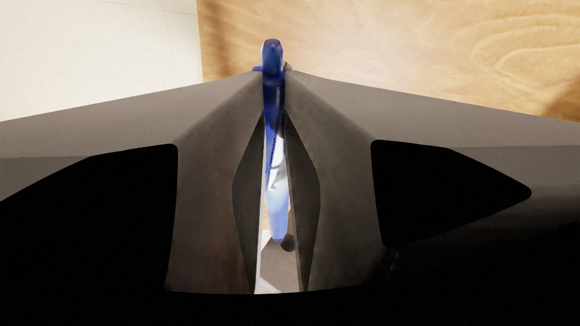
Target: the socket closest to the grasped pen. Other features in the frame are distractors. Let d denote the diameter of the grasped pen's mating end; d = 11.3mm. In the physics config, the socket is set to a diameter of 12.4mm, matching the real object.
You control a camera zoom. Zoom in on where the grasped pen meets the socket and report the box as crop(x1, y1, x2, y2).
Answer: crop(240, 190, 340, 290)
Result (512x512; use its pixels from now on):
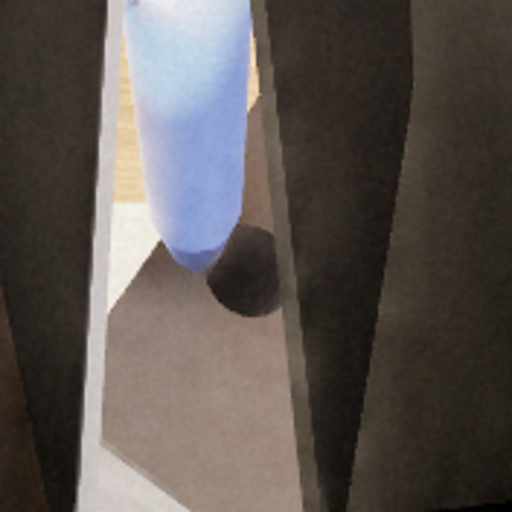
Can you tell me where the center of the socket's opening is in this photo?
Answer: (249, 270)
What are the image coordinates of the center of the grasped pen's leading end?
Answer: (196, 263)
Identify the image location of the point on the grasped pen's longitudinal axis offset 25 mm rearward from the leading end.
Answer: (194, 188)
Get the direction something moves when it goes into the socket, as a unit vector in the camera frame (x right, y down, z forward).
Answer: [-0.28, 0.59, 0.76]
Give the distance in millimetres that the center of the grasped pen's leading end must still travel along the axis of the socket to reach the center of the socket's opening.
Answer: 0.5 mm
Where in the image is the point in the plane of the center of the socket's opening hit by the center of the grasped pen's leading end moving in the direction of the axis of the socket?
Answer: (195, 265)
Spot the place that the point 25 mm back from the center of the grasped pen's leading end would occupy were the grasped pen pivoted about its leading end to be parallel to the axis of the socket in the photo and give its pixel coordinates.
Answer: (249, 185)
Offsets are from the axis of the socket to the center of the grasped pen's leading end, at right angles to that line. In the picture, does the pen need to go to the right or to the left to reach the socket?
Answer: It needs to go to the right.
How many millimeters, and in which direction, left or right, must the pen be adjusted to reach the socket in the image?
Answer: 7.3 mm, right
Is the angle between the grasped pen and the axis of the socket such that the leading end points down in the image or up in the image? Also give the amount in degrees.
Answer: 2 deg up
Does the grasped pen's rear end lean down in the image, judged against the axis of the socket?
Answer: Yes
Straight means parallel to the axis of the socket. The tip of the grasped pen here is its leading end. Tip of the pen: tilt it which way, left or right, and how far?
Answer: 15° to the left
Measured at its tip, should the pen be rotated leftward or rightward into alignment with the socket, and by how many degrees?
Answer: Leftward, 15°
